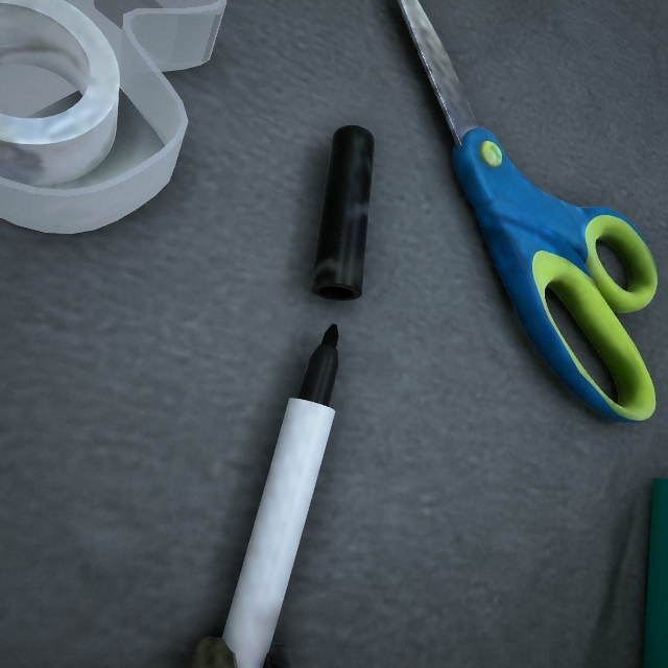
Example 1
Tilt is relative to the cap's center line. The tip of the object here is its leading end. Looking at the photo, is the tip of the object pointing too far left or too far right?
It's pointing too far right.
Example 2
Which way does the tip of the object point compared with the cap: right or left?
Right
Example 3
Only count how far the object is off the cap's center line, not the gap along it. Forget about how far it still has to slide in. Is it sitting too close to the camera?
Yes
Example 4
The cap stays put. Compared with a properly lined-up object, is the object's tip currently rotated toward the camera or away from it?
The tip is rotated 3° away from the camera.
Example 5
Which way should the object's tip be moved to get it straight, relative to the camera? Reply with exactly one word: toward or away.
toward
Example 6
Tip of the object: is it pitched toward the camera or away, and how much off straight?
Away, 3°
